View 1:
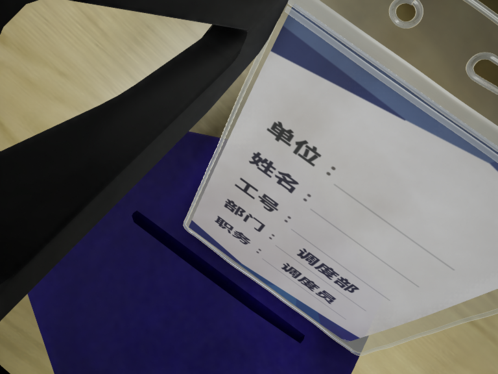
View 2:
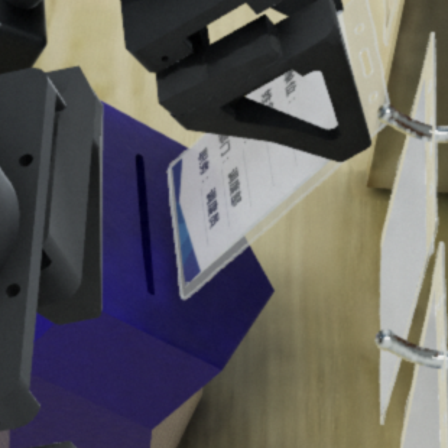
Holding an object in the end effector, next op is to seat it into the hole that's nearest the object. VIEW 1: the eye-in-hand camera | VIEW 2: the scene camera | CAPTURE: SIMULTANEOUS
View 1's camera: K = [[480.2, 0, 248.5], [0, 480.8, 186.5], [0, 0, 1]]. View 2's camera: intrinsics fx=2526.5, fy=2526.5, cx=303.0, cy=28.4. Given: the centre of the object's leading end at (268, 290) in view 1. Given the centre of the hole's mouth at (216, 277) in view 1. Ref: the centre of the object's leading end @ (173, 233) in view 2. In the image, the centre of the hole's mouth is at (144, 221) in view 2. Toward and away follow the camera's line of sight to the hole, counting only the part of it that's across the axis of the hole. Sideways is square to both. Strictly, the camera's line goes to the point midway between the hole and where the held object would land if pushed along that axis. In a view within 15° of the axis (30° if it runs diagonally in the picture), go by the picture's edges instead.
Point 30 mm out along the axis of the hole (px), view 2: (191, 178)

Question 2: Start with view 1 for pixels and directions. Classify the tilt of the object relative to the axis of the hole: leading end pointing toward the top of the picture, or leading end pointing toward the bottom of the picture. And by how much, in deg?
1° down

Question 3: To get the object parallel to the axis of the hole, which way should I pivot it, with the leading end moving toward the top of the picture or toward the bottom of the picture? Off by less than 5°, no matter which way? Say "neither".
neither
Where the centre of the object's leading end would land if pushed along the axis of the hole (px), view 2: (150, 254)

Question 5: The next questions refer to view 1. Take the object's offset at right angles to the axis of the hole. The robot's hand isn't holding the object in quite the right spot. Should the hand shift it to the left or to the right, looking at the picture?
It should shift it to the left.
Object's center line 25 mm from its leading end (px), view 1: (295, 269)

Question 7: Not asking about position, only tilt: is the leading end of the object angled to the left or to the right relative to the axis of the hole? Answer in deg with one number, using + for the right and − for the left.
0
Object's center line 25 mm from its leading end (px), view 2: (214, 197)

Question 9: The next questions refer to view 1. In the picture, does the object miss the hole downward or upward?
It misses downward in the picture.

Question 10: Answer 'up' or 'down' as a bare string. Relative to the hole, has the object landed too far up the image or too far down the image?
down
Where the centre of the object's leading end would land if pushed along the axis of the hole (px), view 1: (256, 300)
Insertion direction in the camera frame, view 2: [-0.66, 0.61, 0.45]
